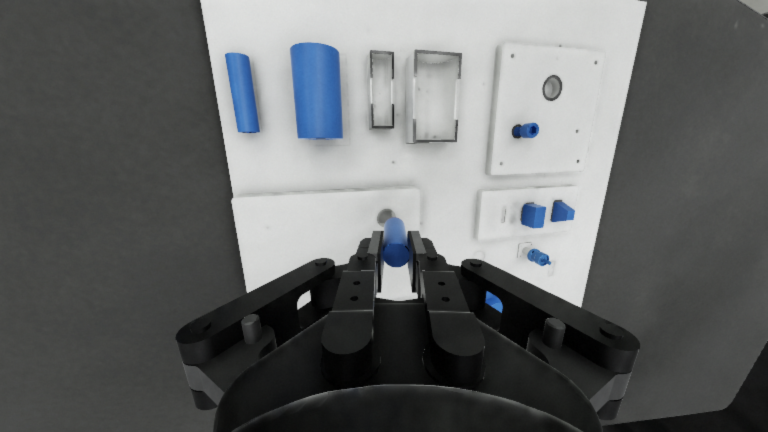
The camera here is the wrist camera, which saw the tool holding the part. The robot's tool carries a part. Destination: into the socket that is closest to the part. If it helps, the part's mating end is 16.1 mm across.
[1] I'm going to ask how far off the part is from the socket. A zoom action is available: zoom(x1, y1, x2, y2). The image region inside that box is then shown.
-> zoom(370, 170, 470, 270)
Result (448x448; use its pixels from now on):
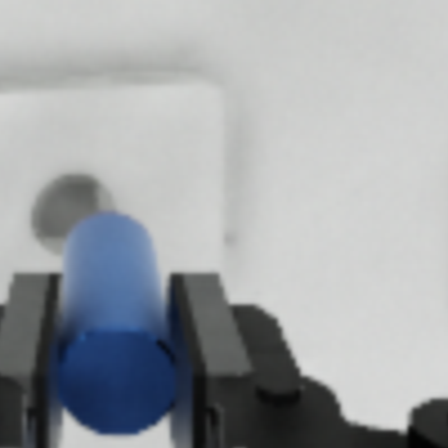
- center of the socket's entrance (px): (73, 216)
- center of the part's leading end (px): (109, 255)
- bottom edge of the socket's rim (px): (73, 257)
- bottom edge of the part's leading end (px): (108, 298)
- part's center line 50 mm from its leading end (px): (113, 382)
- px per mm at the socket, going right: 5.0
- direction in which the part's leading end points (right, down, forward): [0.03, -0.29, 0.96]
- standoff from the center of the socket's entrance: 2.68 cm
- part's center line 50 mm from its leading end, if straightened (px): (213, 365)
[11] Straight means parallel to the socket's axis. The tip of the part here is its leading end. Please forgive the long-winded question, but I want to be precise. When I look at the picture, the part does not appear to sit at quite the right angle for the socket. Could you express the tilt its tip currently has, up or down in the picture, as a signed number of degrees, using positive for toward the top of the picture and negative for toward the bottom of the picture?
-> +2°
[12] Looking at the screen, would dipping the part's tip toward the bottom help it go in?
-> Yes
